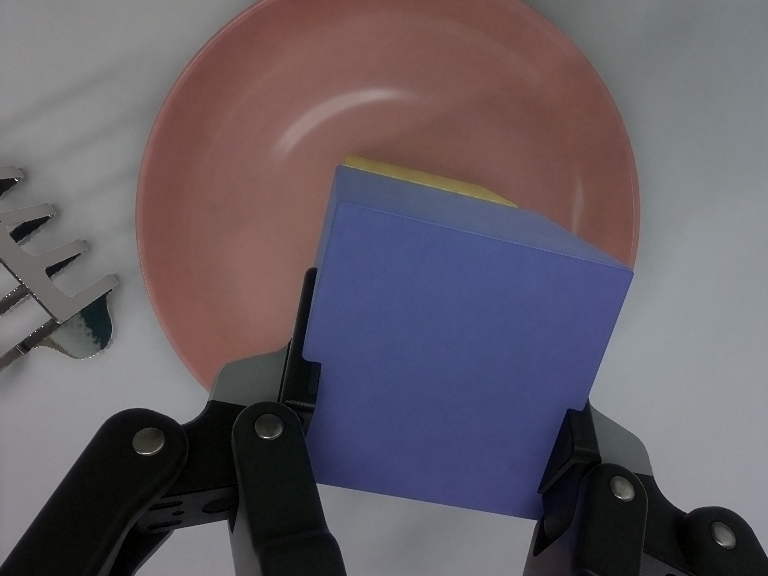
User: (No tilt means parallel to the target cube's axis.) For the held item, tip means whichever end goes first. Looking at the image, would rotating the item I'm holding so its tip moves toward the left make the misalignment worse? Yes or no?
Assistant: Yes

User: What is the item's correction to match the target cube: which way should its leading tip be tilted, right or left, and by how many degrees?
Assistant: Right, 2 degrees

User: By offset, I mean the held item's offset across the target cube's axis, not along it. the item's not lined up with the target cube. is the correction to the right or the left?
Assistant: to the right

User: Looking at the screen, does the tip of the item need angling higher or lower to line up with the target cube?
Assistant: Lower

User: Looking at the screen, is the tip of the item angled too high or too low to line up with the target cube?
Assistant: Too high

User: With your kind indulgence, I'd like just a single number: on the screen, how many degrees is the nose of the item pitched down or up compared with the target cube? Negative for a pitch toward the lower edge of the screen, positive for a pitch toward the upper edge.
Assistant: +2°

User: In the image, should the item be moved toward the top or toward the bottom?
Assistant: Bottom
